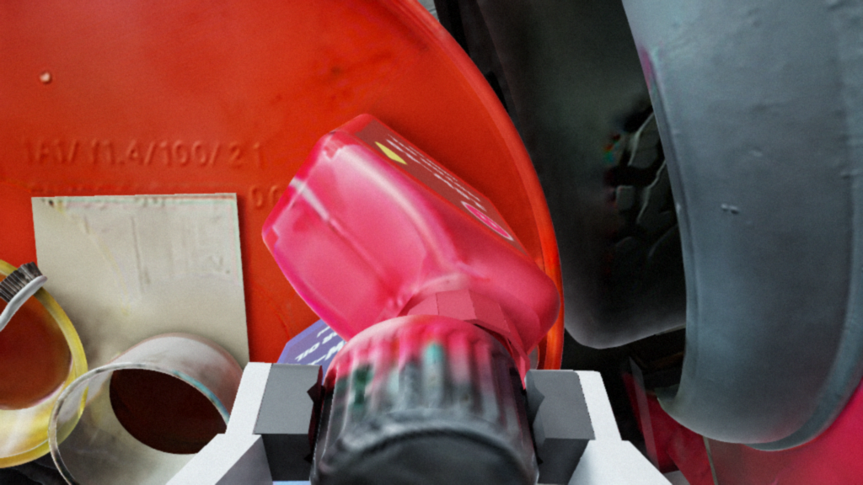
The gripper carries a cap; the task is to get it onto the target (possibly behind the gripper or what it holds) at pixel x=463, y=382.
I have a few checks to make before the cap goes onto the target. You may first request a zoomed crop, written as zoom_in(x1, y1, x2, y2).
zoom_in(190, 15, 660, 485)
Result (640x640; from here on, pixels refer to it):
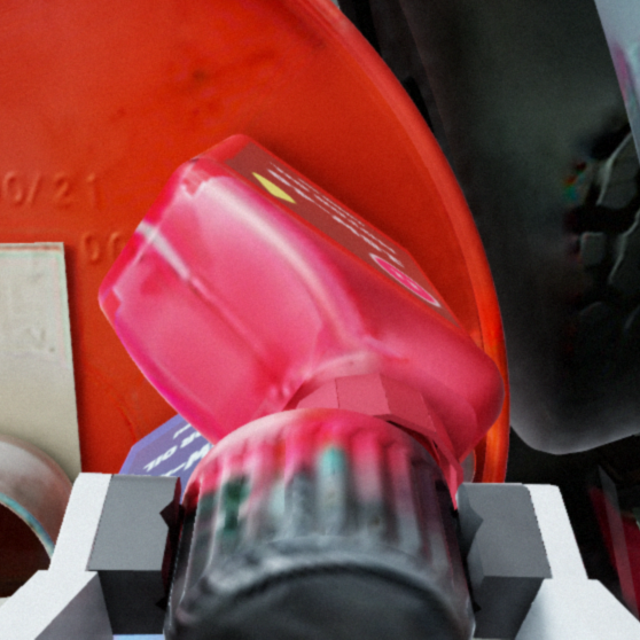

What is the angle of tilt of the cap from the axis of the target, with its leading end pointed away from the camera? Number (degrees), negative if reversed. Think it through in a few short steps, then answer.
If it were straight, the cap would be seen about 32° from end-on
It's seen about 41° from end-on
Its rear end leans 41 - 32 = 9° away from the camera, so its leading end points toward the camera
Final answer: -9

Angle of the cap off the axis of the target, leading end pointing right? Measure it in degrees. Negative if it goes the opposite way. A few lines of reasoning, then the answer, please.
Leading end at (317, 522)
20 mm back along its center line: (319, 620)
If it were straight, that would be at (321, 602)
The difference has a component of 4.0 px left
At about 7.2 px/mm, that's 4.0 / 7.2 = 0.6 mm
Its rear end leans asin(0.6 / 20) = 2° that way, so its leading end points right
Final answer: 2

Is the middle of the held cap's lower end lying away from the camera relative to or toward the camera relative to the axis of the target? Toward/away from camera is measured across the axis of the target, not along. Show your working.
Leading end at (317, 522), target at (372, 500)
Gap along the axis ≈ 27.1 mm
Pushed straight on, it lands at (313, 447)
Its miss has a component of 59.5 px toward the camera
Scale that way ≈ 4.45 px/mm
Offset = 59.5 / 4.45 = 13.4 mm
Final answer: Toward

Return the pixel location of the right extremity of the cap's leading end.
(452, 508)

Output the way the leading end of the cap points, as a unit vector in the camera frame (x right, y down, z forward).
[-0.03, -0.42, 0.90]

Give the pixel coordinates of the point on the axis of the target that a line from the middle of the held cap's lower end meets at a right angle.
(388, 584)
